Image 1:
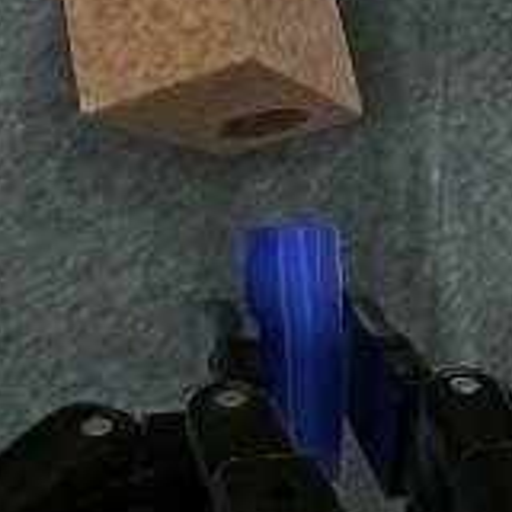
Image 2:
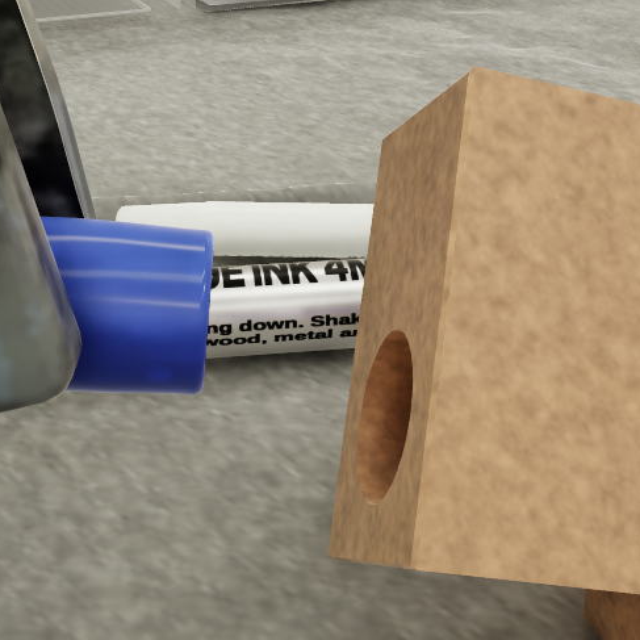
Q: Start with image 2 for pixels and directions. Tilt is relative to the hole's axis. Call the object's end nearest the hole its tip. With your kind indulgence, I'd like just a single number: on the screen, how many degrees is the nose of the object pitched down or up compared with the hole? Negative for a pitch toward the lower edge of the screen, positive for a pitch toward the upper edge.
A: +6°
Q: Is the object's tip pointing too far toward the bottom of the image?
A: No
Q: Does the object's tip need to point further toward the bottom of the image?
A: Yes
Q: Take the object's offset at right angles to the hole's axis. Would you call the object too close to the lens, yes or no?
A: Yes
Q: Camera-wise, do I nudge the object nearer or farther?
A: farther
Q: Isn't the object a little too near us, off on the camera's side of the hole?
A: Yes
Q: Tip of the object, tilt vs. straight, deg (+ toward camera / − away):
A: 10°
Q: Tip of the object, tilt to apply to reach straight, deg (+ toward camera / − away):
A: -10°
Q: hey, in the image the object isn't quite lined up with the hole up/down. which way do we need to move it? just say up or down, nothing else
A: down
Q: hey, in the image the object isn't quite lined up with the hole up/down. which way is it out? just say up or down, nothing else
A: up
